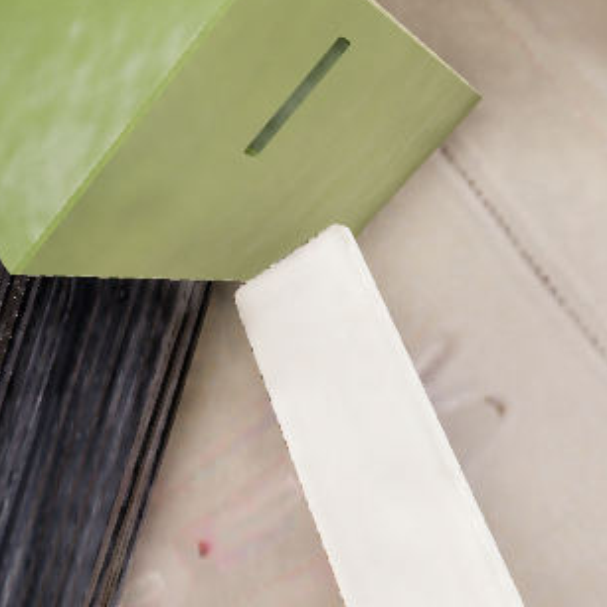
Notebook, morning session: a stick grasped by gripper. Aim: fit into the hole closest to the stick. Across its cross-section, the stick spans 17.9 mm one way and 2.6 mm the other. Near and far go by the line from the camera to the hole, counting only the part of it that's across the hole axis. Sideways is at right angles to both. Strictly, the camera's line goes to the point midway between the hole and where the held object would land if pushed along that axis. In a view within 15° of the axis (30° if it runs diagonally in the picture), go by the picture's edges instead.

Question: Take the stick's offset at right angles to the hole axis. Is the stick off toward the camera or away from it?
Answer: away
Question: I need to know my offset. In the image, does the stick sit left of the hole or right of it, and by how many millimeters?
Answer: Left of it, 14.3 mm
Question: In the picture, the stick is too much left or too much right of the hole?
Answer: Too much left
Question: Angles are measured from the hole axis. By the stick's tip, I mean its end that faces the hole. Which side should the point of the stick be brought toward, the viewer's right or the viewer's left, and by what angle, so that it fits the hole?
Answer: The viewer's left, 17°
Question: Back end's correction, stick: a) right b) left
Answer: a
